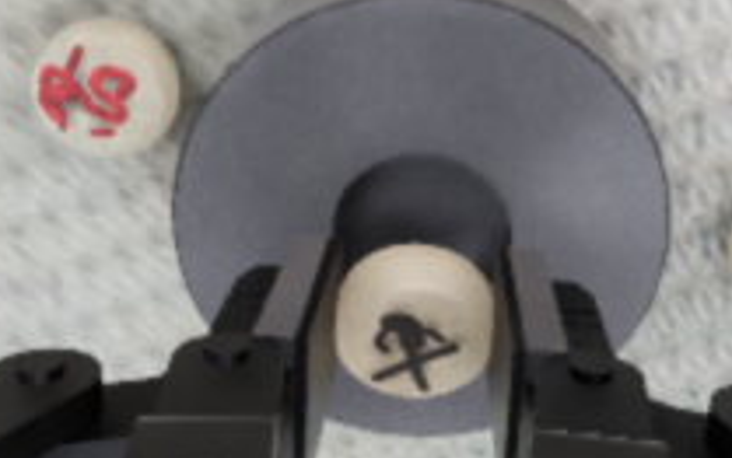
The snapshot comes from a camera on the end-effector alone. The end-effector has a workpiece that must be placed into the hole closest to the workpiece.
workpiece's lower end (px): (416, 298)
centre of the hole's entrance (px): (421, 236)
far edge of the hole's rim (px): (415, 313)
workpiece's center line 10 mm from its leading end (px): (413, 343)
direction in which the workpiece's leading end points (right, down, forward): [0.01, -0.60, 0.80]
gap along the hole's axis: 0.012 m
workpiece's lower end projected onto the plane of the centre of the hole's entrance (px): (419, 260)
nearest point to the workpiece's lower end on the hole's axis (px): (418, 272)
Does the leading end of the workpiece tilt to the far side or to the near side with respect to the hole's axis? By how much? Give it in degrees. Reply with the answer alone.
near side, 12°
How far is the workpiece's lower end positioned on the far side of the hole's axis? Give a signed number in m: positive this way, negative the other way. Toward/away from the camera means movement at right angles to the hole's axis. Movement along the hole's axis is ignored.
0.005
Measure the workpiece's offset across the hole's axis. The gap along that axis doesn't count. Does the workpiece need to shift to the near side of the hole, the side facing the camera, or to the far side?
near
